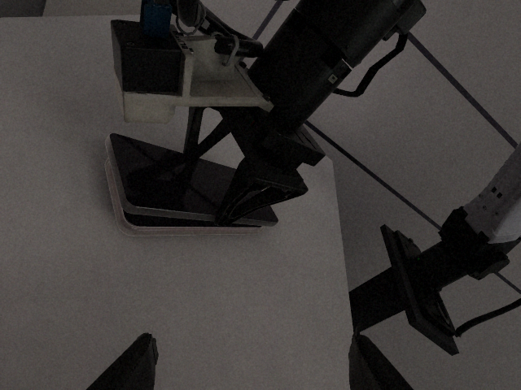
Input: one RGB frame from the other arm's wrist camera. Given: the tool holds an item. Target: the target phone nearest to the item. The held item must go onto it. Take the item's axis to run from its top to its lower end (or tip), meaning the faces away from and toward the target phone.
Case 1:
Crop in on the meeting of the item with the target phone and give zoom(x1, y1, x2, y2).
zoom(50, 0, 340, 290)
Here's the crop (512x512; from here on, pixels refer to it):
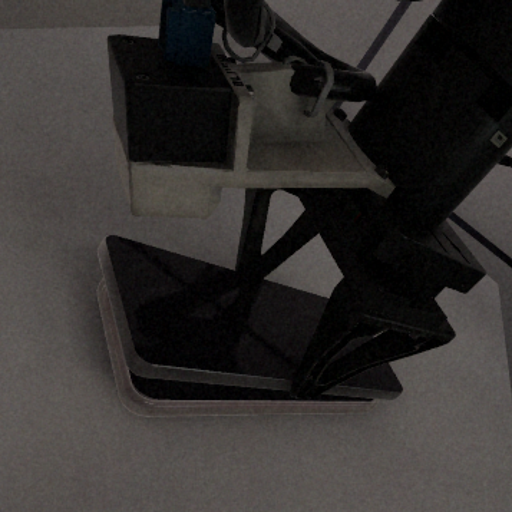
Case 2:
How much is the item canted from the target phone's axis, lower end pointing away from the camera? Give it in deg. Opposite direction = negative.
-5
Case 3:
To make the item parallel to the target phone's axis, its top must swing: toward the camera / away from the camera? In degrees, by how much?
Toward, 5 deg
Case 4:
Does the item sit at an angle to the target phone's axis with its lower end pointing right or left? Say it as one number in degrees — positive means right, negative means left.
-1
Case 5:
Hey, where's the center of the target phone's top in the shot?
(261,345)
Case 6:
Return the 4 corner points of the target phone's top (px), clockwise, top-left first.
(104,271), (336,312), (381,402), (134,401)
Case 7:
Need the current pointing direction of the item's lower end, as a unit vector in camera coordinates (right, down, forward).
[-0.64, 0.64, 0.42]
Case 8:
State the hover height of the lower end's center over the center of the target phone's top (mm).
9 mm
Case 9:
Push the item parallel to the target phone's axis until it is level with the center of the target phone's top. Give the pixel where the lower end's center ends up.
(262,346)
